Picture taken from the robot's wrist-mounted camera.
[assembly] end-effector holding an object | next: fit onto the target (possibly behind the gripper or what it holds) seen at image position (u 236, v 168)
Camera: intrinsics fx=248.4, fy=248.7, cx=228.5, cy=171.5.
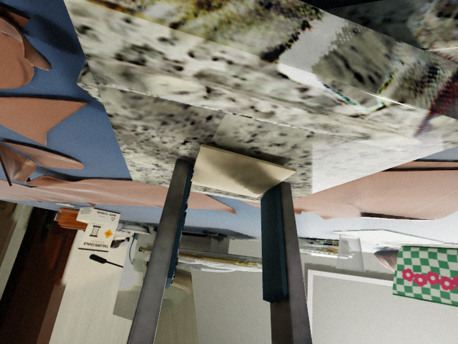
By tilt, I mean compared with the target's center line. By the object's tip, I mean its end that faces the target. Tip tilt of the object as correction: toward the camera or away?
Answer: As correction, the tip should be tilted 3° toward the camera.

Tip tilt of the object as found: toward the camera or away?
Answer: As found, the tip is tilted 3° away from the camera.

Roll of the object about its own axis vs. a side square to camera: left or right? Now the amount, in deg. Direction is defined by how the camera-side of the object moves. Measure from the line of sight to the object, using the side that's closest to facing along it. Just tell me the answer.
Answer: 13 deg right

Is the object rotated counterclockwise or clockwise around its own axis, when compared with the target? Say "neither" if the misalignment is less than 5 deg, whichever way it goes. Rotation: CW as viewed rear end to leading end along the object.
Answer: neither

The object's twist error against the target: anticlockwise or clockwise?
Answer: The twist error is anticlockwise.

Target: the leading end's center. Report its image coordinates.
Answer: (235, 172)

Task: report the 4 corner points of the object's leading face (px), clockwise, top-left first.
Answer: (203, 141), (298, 163), (256, 192), (189, 178)

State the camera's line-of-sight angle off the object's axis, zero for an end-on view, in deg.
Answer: 69

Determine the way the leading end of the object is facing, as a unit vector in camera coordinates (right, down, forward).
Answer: [0.13, -0.93, 0.35]

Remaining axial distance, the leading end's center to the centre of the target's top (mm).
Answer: 2.3 mm

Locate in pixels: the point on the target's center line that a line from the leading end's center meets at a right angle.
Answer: (235, 173)

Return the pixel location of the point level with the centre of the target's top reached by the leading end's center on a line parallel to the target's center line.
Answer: (236, 168)
